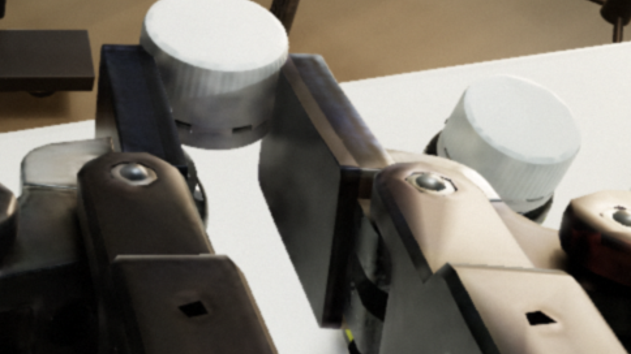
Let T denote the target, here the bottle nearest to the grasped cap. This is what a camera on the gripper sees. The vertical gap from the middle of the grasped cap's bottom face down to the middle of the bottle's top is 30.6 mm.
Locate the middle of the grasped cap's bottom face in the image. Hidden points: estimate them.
(202, 103)

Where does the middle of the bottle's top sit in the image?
(151, 171)

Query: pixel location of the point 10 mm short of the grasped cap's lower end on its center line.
(212, 49)

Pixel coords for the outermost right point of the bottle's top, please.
(197, 185)

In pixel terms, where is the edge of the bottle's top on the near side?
(140, 208)

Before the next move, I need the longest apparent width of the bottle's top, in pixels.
94 px

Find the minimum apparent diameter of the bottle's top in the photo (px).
74 px

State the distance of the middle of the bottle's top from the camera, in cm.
20.5 cm

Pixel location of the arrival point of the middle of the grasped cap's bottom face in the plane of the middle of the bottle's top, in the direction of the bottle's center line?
(169, 220)

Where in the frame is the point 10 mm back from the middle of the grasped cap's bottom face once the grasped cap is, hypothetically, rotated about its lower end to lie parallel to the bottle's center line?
(215, 59)

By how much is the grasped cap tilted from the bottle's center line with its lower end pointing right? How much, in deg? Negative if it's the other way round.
4.9

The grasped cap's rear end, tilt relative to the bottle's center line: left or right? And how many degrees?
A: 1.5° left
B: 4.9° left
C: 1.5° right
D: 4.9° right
B

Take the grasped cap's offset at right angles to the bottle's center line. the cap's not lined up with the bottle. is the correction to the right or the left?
to the left

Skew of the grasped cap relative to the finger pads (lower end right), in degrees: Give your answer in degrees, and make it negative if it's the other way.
-0.9

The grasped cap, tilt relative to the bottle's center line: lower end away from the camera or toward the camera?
Toward

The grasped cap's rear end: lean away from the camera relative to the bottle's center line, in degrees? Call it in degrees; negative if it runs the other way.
11.4

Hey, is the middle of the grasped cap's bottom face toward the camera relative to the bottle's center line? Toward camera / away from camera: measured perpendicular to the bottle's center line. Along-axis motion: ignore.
Yes
